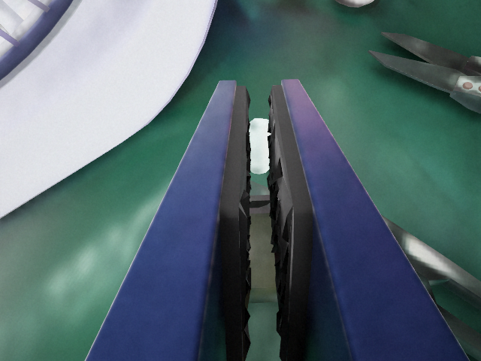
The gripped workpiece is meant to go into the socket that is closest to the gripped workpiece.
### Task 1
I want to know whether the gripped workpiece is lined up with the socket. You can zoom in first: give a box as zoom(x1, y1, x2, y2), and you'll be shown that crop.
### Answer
zoom(200, 90, 330, 220)
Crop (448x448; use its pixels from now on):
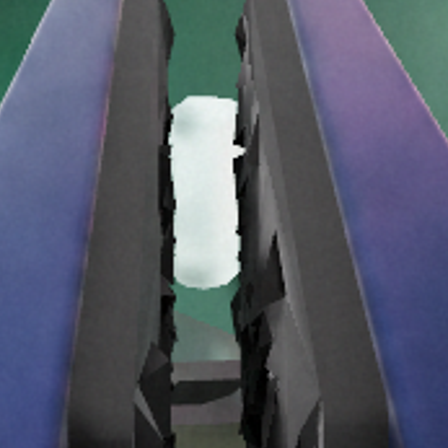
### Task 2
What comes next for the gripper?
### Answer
Move the gripped workpiece 1.8 mm towards the camera. Then guide it straight in.
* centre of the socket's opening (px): (206, 392)
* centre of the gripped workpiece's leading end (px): (208, 283)
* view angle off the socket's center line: 60°
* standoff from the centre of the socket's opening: 7.5 mm
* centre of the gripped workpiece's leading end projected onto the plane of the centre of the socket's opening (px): (209, 379)
